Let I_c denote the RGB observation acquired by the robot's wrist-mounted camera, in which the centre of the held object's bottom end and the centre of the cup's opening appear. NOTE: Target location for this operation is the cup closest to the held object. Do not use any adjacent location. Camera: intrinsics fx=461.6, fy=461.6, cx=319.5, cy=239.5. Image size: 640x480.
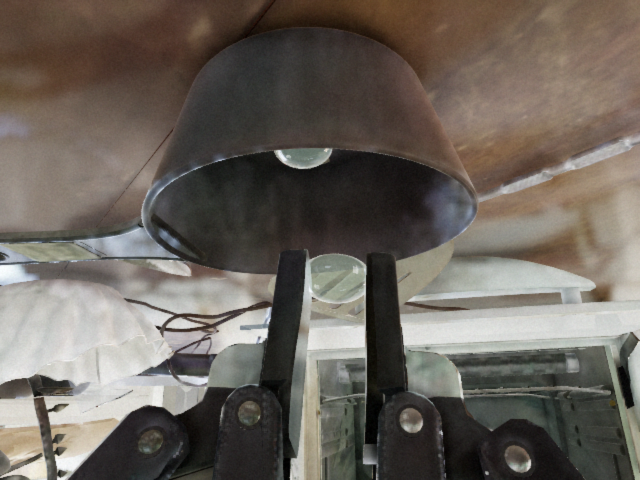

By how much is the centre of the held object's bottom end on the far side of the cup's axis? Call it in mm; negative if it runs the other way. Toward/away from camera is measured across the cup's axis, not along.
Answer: 3
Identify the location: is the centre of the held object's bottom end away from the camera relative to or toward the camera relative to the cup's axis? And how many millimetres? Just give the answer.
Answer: Away, 3 mm
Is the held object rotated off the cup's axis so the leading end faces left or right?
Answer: Right
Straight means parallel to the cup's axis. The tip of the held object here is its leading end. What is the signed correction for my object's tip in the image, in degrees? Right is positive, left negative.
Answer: -5°
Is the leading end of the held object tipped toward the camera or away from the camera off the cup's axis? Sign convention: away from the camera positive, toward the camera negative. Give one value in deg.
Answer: 13
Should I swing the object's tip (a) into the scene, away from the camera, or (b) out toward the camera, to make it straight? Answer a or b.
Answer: b
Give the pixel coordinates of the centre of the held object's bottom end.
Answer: (336, 267)
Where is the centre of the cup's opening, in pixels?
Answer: (311, 230)
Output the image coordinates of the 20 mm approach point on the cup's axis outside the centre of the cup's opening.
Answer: (312, 301)
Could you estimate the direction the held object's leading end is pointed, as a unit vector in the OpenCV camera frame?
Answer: [0.06, -0.83, 0.55]
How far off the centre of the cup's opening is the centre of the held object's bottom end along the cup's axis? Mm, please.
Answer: 10 mm
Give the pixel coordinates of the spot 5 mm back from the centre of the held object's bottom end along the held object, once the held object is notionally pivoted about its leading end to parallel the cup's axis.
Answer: (337, 285)
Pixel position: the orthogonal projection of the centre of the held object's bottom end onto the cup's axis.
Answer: (312, 264)
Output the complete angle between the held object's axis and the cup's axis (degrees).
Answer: 14°
